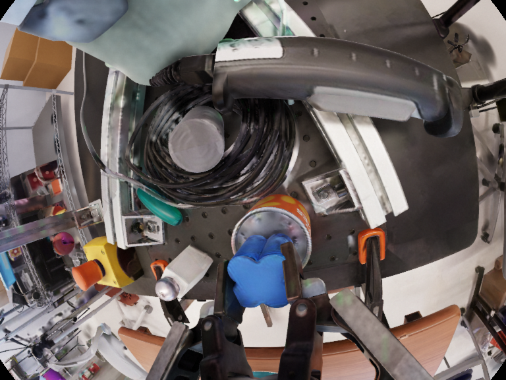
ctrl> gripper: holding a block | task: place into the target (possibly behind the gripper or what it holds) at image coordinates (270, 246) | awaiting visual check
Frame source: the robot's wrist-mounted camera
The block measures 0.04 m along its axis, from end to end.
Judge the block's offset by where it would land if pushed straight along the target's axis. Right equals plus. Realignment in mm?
-2.1 mm

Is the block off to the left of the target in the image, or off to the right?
It's off to the right.

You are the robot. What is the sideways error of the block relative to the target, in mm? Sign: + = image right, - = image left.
+2.1 mm

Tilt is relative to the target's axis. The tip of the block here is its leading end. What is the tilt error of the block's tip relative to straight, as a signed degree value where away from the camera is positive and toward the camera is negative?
+5°

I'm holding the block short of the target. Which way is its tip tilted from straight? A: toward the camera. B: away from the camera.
B

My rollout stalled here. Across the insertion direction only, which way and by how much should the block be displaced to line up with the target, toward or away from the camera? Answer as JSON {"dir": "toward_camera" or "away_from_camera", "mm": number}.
{"dir": "toward_camera", "mm": 3.5}

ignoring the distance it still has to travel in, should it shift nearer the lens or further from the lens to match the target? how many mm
nearer the lens, 3.5 mm

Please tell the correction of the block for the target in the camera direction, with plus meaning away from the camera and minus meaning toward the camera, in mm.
-3.5 mm
